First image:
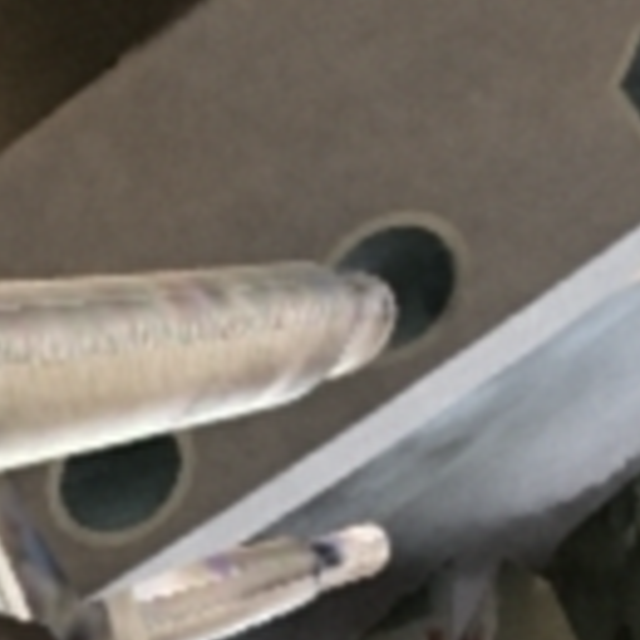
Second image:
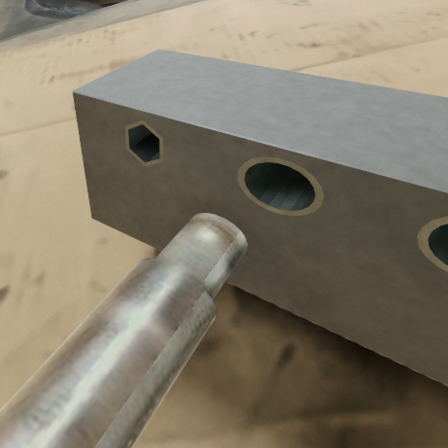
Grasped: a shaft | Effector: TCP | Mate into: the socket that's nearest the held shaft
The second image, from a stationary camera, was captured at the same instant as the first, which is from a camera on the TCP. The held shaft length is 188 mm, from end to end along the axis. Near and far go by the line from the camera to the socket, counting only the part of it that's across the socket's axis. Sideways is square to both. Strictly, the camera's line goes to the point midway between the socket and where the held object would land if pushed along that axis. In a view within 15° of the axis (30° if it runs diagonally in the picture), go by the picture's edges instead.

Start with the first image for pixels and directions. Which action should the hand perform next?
Shift the shaft 2.7 mm up in the image and 3.7 mm away from the camera. Then push it straight in.
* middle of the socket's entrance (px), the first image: (388, 290)
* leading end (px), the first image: (341, 324)
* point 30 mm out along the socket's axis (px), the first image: (289, 306)
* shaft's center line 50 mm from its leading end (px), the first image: (113, 363)
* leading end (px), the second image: (218, 233)
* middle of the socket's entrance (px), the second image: (278, 186)
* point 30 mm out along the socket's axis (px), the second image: (219, 264)
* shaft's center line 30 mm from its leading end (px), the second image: (124, 352)
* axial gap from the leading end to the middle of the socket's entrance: 26.2 mm
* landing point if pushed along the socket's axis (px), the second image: (270, 170)
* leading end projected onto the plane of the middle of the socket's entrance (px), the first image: (423, 308)
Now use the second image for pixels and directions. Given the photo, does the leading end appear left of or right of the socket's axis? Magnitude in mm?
left, 3.7 mm
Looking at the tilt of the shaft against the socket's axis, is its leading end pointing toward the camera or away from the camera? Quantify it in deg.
0 degrees
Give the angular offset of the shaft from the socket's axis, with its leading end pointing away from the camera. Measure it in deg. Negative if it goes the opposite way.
0
